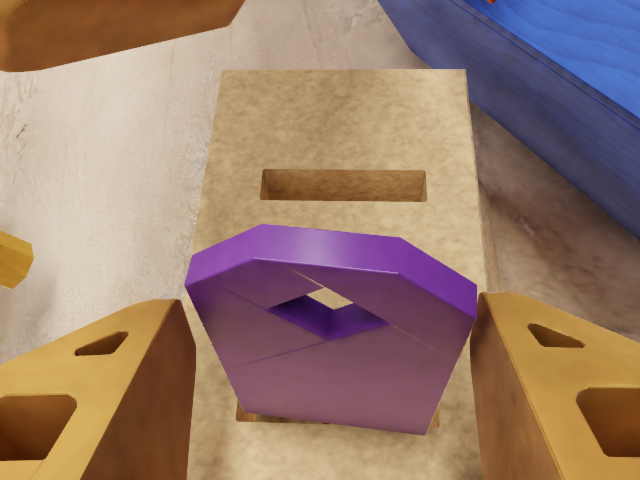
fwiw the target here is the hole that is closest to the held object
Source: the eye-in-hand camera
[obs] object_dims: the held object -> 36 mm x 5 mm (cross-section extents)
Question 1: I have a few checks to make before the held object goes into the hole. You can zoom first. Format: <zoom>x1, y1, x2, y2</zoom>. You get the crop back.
<zoom>170, 110, 540, 480</zoom>
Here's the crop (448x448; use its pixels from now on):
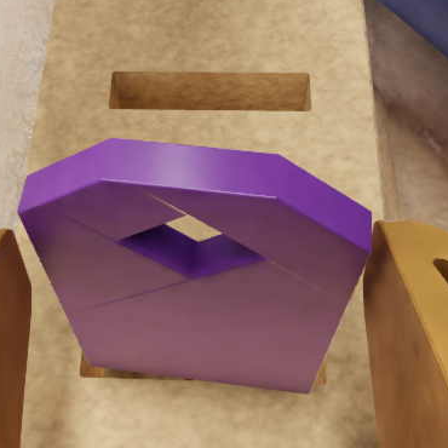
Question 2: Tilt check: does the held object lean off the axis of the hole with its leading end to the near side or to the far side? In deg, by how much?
near side, 1 deg
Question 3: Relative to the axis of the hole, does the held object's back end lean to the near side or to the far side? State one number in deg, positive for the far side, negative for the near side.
1
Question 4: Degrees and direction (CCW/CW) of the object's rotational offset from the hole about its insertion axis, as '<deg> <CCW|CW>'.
5 CW
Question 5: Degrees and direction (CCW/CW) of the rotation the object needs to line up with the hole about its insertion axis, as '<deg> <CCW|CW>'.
5 CCW
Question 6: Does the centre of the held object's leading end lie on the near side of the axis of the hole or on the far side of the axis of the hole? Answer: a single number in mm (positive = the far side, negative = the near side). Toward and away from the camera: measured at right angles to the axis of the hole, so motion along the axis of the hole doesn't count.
-2
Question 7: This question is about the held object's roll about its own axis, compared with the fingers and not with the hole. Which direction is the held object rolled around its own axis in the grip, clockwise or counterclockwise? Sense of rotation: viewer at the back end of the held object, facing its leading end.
clockwise
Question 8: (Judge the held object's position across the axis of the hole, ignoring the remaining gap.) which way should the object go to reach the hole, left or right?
right
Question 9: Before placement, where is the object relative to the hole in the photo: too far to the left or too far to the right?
It's too far to the left.
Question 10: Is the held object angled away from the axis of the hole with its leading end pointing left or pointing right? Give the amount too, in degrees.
left, 1 deg
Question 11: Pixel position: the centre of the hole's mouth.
x=202, y=352
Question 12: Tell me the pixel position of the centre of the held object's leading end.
x=199, y=365
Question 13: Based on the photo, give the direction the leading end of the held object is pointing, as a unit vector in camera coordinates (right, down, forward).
[0.03, 0.52, 0.85]
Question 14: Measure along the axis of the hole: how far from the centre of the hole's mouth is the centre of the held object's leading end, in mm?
1 mm
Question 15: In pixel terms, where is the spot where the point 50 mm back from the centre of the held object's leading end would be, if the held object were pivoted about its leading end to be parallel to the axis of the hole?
x=189, y=237
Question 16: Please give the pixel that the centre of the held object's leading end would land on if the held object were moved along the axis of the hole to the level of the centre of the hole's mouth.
x=199, y=367
